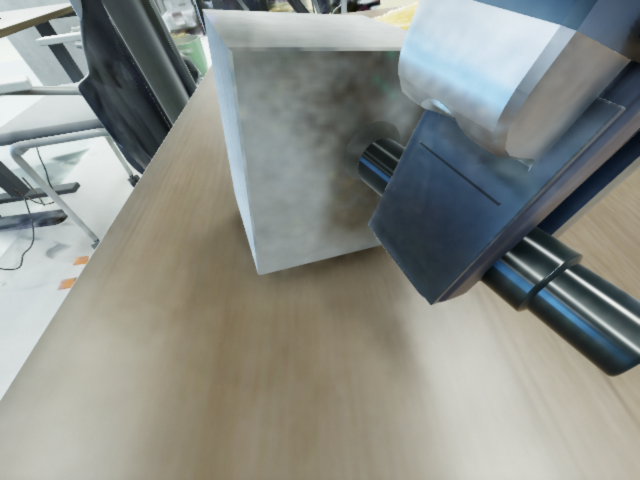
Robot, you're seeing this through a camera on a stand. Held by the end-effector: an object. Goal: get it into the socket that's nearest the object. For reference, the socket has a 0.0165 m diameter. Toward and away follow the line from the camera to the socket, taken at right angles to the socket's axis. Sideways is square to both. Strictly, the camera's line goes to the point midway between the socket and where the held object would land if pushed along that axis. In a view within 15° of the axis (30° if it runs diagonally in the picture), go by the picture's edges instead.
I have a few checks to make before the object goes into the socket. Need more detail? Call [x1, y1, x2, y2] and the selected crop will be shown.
[320, 90, 430, 200]
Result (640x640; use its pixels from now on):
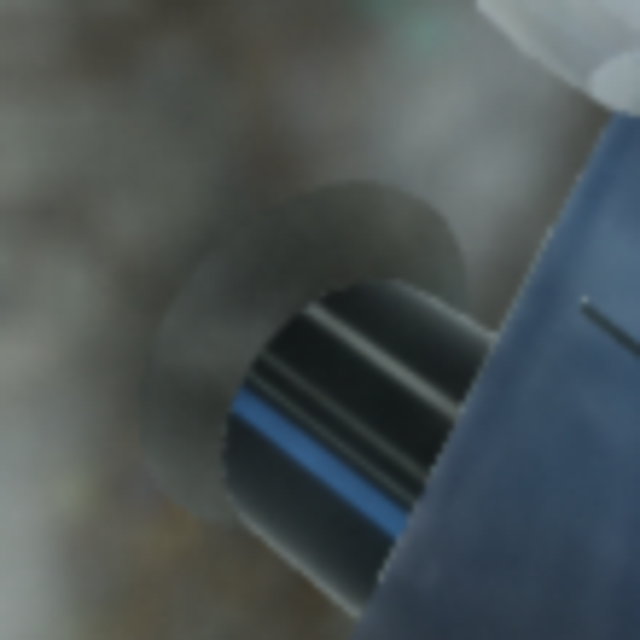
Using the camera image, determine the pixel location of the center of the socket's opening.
(306, 367)
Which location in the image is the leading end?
(333, 413)
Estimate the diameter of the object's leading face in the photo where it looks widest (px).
290 px
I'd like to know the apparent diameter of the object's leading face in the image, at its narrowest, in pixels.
190 px
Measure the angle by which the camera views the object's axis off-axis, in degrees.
46.0°
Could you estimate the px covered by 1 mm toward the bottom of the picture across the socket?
23.5
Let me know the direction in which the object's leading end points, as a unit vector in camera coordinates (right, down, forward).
[-0.45, -0.61, 0.66]
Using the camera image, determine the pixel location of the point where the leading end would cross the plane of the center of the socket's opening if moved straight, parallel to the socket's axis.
(296, 375)
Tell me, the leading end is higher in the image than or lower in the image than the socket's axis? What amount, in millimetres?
Lower, 1 mm
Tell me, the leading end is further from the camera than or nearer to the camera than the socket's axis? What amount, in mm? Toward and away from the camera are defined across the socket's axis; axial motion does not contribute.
0 mm
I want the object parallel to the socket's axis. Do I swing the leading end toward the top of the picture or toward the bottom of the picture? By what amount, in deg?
Up, 6.2°
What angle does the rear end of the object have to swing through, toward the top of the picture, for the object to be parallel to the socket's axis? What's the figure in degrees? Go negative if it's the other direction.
-6.2
